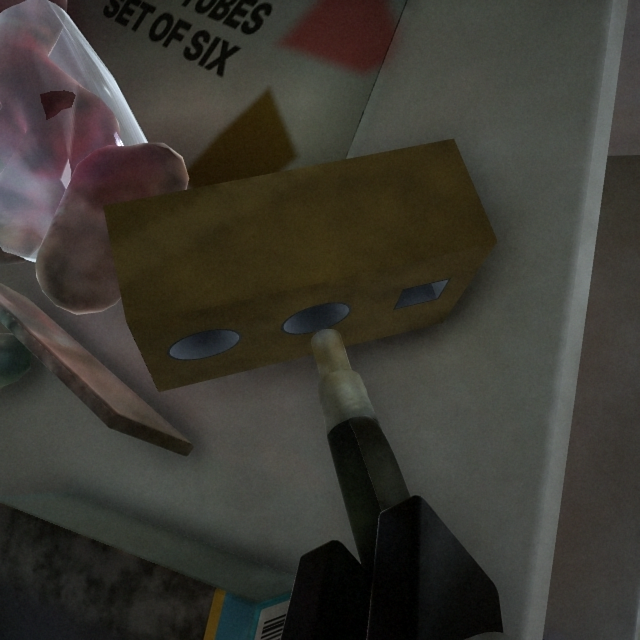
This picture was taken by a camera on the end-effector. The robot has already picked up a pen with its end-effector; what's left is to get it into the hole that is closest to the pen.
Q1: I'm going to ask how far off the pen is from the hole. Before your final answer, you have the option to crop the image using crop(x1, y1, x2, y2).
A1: crop(190, 240, 440, 490)
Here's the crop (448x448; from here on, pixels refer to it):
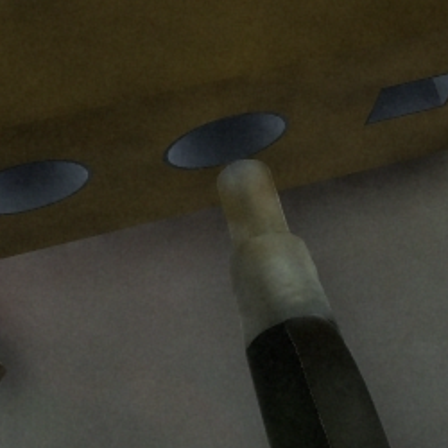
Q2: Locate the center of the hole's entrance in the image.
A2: [226, 141]
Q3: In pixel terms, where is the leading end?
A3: [242, 175]
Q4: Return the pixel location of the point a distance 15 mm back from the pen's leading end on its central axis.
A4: [277, 284]
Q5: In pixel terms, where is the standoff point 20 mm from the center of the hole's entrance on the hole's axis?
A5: [278, 309]
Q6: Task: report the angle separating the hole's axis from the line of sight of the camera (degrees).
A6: 70°
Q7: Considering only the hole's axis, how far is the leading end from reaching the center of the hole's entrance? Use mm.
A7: 4 mm
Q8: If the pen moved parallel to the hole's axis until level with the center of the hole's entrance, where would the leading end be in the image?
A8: [231, 139]
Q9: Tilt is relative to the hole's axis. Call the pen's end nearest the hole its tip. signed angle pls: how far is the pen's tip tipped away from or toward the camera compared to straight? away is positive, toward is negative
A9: +20°
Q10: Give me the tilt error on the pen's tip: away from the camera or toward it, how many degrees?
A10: Away from the camera, 20°
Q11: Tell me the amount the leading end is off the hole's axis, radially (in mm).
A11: 1 mm
